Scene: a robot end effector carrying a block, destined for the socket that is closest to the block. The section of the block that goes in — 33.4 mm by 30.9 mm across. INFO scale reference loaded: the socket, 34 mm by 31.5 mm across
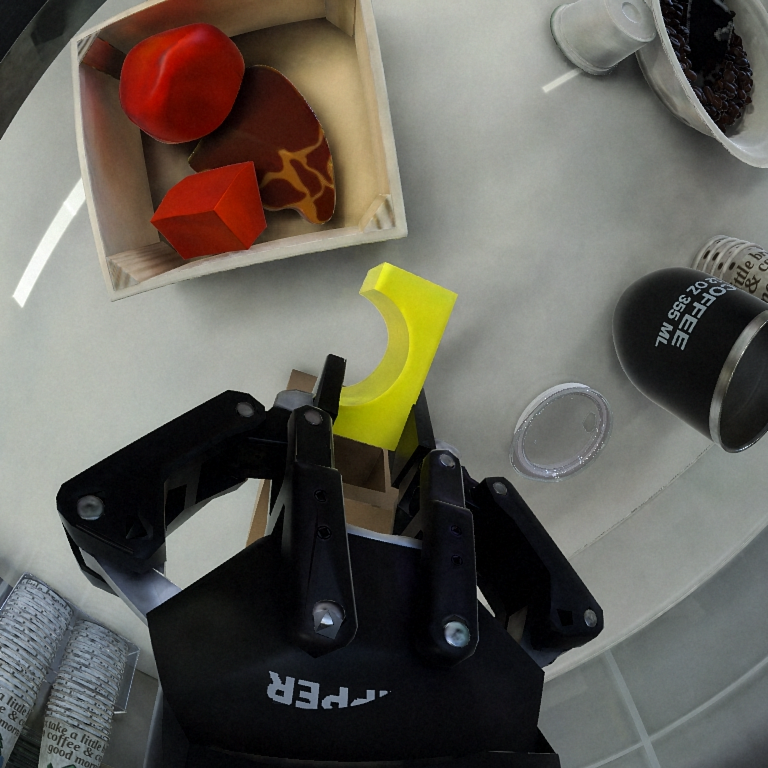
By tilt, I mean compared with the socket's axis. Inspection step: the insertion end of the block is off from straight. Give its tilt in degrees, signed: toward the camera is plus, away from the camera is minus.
17°

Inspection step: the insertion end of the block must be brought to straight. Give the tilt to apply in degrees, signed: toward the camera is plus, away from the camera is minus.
-17°

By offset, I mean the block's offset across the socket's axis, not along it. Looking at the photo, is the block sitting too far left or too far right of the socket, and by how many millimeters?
Too far left, 5 mm

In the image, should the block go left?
No

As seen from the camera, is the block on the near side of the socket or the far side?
near
